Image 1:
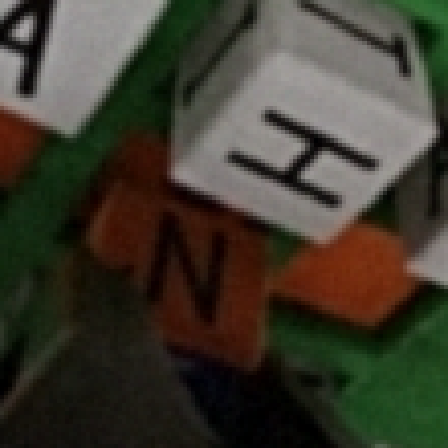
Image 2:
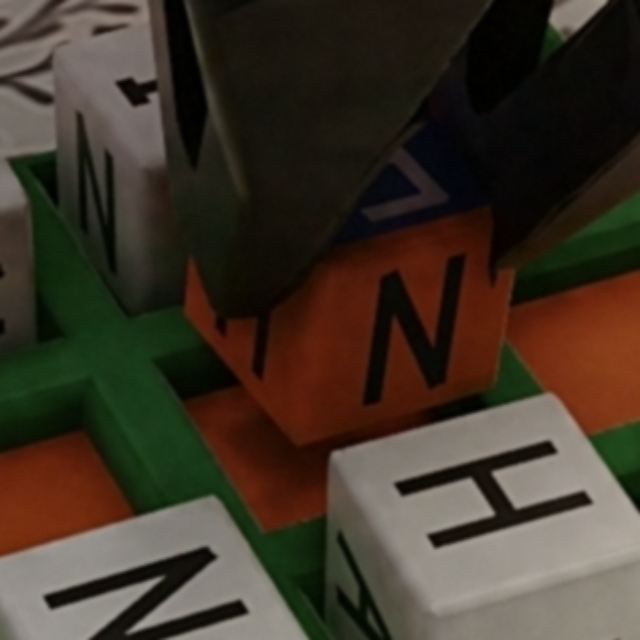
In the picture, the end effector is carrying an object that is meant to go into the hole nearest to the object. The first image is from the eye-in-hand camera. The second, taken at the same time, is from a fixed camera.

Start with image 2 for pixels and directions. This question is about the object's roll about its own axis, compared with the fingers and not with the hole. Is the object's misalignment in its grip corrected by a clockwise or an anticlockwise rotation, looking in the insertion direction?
Clockwise

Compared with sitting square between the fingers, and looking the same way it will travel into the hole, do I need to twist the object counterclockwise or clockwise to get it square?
clockwise

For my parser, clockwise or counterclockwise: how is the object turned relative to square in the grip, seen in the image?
counterclockwise

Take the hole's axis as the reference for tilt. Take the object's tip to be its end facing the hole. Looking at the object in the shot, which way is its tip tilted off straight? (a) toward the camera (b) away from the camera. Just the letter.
a

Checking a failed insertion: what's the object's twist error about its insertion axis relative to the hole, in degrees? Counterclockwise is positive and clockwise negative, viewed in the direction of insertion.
6°

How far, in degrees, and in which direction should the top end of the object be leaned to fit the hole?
5° to the left
